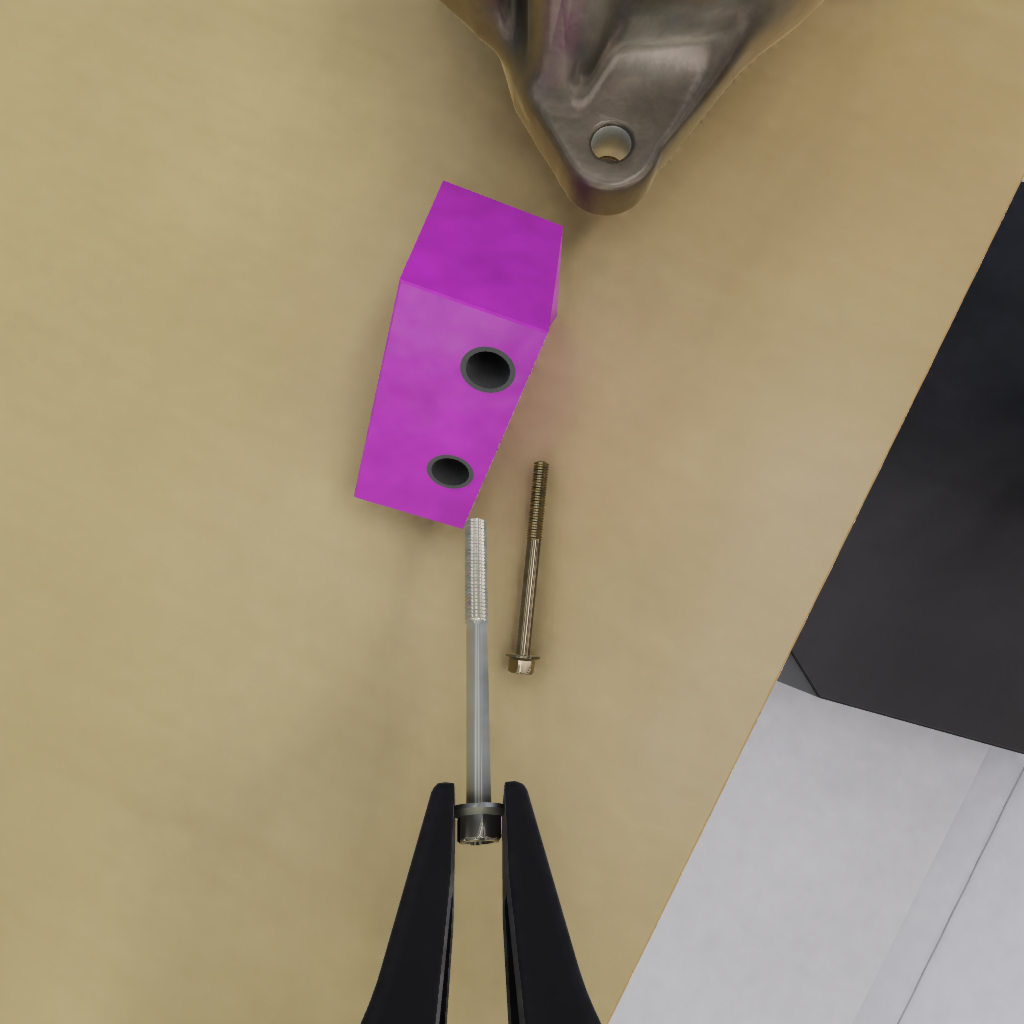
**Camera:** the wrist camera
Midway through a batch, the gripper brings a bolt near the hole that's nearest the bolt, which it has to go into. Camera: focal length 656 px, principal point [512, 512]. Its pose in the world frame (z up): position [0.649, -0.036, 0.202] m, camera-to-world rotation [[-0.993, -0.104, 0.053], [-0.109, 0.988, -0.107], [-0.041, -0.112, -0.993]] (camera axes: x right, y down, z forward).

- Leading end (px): [475, 521]
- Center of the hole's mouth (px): [450, 472]
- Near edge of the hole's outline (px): [452, 458]
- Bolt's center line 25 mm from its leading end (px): [476, 626]
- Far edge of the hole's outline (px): [447, 484]
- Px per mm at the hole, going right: 4.1
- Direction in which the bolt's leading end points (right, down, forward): [-0.04, -0.83, 0.55]
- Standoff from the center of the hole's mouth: 18 mm
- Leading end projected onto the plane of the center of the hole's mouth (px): [486, 465]

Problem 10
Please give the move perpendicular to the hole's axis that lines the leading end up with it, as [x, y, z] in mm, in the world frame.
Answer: [8.9, 2.0, -2.8]

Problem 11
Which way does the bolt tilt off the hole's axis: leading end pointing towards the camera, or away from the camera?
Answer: Towards

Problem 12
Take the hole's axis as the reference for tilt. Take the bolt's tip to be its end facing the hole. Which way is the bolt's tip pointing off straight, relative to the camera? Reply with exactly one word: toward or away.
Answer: toward

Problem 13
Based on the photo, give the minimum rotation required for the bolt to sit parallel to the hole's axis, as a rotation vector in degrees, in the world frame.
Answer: [8, 5, -7]

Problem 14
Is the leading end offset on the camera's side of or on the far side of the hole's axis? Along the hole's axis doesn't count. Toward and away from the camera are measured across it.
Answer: Camera's side

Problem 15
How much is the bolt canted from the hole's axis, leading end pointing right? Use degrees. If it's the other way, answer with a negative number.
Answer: -10
